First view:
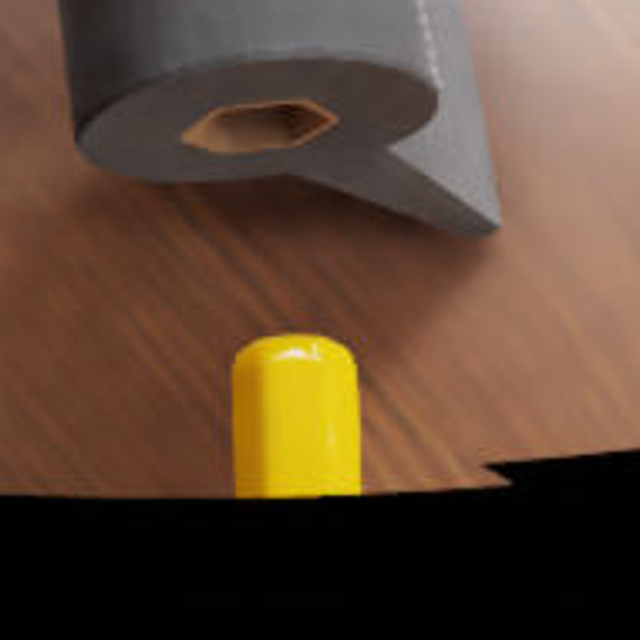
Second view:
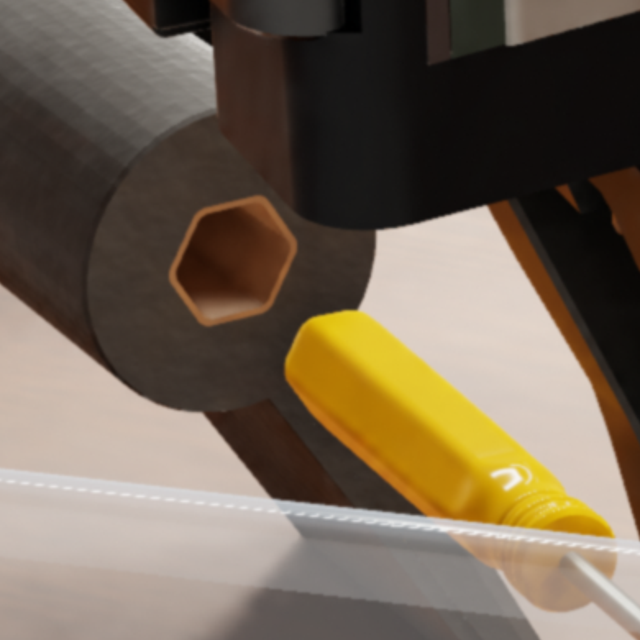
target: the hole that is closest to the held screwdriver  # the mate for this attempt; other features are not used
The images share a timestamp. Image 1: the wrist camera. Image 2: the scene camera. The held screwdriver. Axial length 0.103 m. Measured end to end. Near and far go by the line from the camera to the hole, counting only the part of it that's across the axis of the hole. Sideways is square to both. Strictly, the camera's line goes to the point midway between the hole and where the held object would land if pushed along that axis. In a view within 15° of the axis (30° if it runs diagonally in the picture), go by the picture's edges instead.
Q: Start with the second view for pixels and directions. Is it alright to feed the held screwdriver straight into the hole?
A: Not yet. Tilt the held screwdriver's rear end 6 degrees further from the camera, pivoting on its leading end. Move the held screwdriver 0.2 cm toward the top of the picture and 0.2 cm nearer to the camera. Then guide it straight in.

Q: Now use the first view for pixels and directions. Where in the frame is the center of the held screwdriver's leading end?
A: (293, 338)

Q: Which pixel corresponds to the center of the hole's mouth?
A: (259, 127)

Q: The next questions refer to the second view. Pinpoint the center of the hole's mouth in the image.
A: (233, 260)

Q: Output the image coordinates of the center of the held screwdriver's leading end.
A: (328, 354)

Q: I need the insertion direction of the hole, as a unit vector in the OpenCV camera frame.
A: [-0.42, -0.32, 0.85]

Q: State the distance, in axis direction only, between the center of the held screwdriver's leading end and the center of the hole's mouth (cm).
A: 1.7 cm

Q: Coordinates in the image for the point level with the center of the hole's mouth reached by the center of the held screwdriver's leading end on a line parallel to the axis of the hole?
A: (238, 287)

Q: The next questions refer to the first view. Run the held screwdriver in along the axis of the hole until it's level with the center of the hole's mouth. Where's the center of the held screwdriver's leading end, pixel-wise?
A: (263, 137)
